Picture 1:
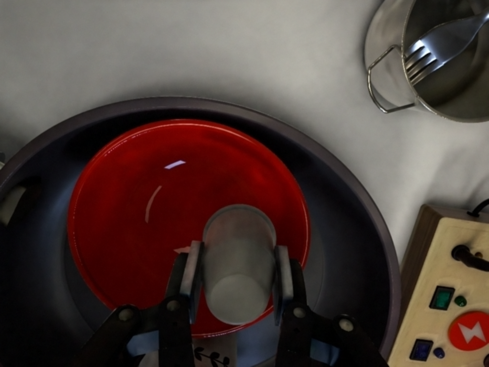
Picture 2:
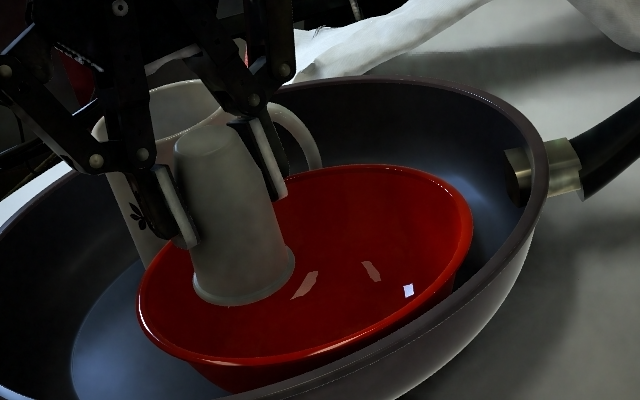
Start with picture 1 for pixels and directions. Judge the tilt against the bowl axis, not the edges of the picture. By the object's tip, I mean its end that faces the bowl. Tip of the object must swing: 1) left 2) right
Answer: 1
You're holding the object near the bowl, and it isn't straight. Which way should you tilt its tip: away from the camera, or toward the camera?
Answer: toward
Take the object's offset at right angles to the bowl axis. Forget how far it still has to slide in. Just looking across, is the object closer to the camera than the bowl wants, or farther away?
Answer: closer
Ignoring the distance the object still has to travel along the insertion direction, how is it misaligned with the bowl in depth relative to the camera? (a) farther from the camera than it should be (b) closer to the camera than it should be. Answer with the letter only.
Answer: b
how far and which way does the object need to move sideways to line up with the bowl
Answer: 32 mm left
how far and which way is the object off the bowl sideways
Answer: 32 mm right
